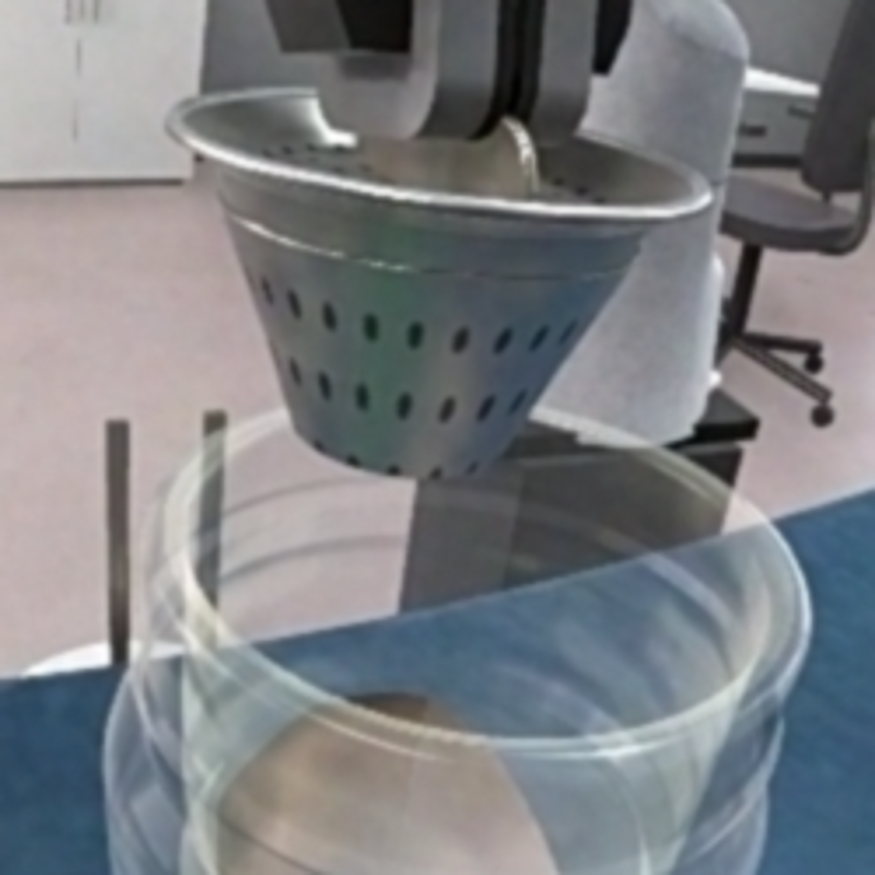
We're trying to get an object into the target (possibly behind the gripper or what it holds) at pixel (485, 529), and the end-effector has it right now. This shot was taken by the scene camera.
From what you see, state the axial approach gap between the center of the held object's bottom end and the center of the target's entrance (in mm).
1.8 mm

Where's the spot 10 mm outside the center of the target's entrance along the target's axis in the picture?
(505, 420)

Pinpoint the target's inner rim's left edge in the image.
(194, 480)

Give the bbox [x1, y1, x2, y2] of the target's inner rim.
[182, 400, 777, 732]

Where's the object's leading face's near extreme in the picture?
(385, 479)

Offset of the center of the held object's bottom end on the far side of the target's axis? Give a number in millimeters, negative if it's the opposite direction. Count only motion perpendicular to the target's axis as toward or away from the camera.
12.9

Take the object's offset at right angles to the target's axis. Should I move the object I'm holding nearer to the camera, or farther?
I should move it nearer.

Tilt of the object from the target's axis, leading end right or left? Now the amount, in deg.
Left, 1 degree

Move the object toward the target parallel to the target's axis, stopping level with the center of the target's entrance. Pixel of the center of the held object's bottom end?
(396, 443)

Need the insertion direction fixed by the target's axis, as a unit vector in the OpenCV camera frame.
[-0.12, 0.95, 0.30]

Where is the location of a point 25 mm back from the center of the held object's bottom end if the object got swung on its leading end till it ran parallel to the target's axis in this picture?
(433, 162)

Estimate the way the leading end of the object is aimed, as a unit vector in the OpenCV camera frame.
[-0.13, 0.95, 0.28]

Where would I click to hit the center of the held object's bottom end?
(398, 426)
